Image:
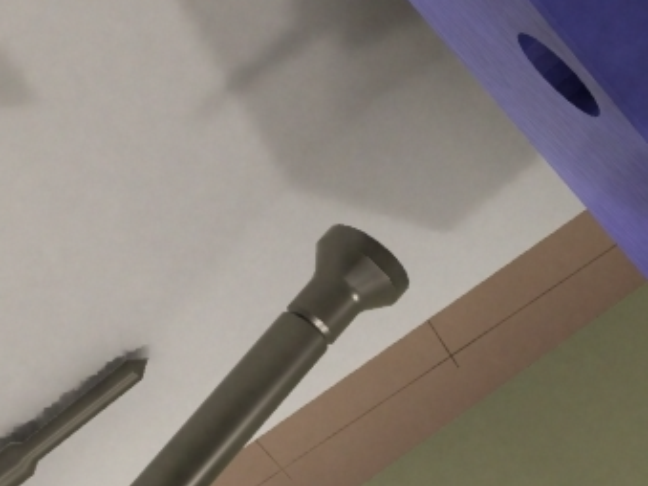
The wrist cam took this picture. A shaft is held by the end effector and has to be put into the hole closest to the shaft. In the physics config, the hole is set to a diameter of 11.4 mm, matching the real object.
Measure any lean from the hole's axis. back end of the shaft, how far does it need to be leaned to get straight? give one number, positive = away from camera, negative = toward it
+24°

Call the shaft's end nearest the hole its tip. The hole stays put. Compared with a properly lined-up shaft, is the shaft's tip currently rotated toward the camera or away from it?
The tip is rotated 24° away from the camera.

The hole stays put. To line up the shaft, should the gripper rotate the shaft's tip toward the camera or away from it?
Rotate the tip 24° toward the camera.

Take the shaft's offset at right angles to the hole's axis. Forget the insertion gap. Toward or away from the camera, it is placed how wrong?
Too much toward the camera

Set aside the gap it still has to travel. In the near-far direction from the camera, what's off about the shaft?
It's too near the camera.

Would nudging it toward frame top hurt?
No

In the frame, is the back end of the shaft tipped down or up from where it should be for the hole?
down
